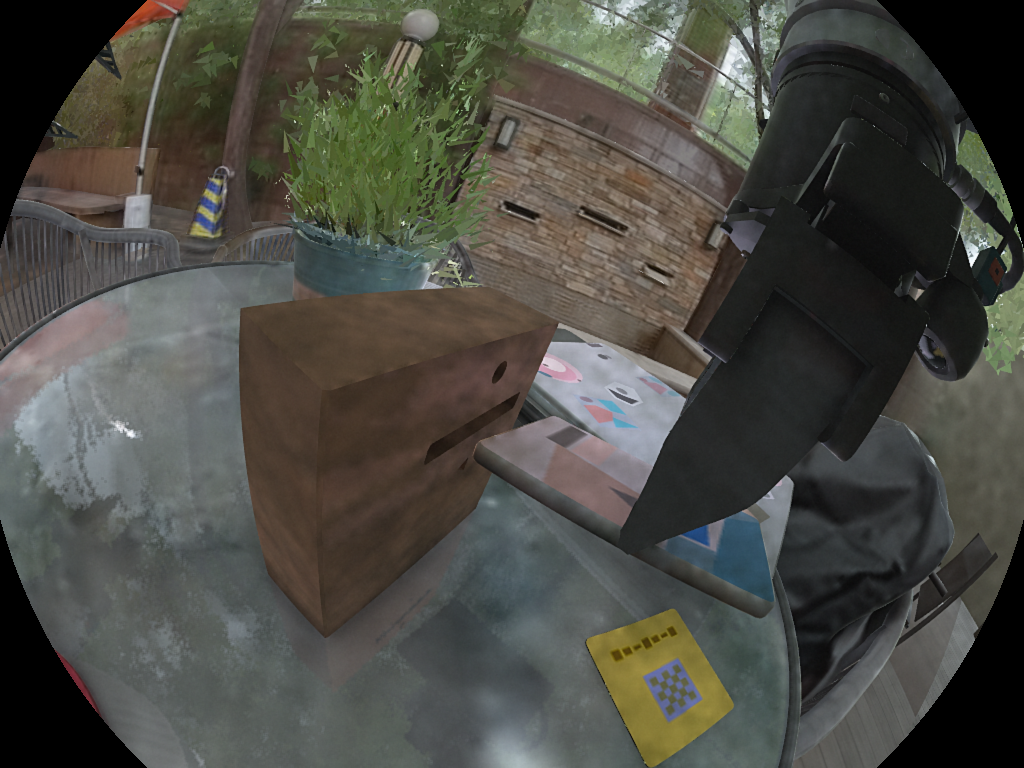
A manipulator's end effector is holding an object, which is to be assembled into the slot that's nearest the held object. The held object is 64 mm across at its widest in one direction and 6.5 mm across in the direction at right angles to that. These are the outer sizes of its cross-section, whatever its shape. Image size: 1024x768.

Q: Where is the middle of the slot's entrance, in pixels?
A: (479, 422)
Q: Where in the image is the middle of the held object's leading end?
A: (517, 432)
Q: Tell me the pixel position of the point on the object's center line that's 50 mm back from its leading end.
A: (630, 494)
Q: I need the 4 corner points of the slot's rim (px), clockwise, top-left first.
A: (429, 445), (520, 391), (513, 407), (422, 466)
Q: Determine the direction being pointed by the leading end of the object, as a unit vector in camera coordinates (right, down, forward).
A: [-0.80, -0.41, 0.44]
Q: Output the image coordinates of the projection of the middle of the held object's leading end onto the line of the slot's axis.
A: (509, 442)
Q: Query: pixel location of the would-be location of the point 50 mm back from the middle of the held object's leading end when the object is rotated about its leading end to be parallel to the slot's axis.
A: (626, 499)
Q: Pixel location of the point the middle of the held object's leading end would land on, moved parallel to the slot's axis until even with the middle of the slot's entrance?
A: (488, 413)
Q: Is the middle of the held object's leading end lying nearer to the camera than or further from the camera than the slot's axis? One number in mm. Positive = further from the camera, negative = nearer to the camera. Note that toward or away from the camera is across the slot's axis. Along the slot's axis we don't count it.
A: 3.5
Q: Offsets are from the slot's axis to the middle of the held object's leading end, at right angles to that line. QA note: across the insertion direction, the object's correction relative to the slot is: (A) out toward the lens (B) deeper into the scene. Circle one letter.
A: A
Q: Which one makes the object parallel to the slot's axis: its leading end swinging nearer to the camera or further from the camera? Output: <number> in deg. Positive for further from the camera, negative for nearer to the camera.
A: -9
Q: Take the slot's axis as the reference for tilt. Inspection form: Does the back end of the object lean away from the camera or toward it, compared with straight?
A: The back end leans 9° toward the camera.
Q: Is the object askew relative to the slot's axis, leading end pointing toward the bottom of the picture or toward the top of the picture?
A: down
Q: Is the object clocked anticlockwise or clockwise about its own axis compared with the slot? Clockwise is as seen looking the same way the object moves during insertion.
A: clockwise
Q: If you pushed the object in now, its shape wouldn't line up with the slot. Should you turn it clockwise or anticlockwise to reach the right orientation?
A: Turn it anticlockwise.
